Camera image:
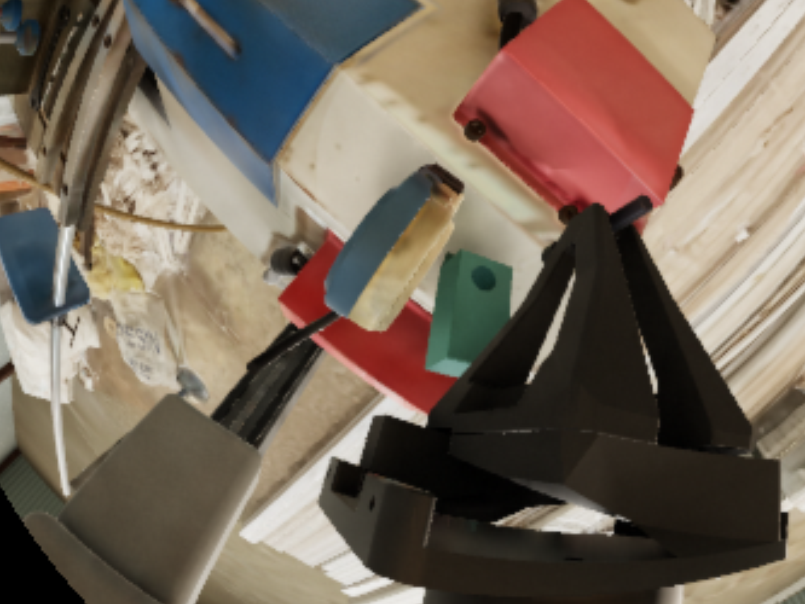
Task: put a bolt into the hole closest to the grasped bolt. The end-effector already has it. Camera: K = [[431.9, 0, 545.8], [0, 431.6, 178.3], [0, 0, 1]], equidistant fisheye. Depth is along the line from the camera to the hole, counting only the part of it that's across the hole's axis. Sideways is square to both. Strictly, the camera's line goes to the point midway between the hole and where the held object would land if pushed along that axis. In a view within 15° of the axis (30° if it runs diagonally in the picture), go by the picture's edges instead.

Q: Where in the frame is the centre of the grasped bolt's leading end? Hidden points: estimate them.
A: x=552, y=259

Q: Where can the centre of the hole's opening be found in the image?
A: x=483, y=278

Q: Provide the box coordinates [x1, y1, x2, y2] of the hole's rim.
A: [471, 265, 495, 291]

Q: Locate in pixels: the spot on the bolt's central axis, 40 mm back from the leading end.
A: x=628, y=214

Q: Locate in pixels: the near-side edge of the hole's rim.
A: x=474, y=284

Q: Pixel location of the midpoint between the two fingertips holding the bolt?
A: x=601, y=220

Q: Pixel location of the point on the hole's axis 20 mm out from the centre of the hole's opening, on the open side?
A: x=510, y=257

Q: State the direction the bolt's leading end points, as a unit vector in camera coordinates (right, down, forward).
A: [-0.56, 0.47, 0.69]

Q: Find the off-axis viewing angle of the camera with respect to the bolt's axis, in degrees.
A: 41°

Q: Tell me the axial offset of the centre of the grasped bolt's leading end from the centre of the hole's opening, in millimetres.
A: 24 mm

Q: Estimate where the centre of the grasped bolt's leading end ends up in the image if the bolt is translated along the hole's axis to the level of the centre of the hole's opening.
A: x=516, y=283

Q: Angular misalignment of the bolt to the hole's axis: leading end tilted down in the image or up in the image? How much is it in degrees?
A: Up, 3°

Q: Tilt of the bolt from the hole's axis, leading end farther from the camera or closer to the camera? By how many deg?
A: Farther, 5°

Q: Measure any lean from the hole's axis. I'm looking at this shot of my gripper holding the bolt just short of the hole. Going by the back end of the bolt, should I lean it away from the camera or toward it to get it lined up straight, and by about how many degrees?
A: Away from the camera, 5°

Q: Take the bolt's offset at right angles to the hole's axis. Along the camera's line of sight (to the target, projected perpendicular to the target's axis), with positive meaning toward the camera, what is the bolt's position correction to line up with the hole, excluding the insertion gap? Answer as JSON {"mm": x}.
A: {"mm": 12}

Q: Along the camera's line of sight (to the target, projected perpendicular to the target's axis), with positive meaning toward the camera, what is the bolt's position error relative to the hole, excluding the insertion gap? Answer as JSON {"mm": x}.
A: {"mm": -12}
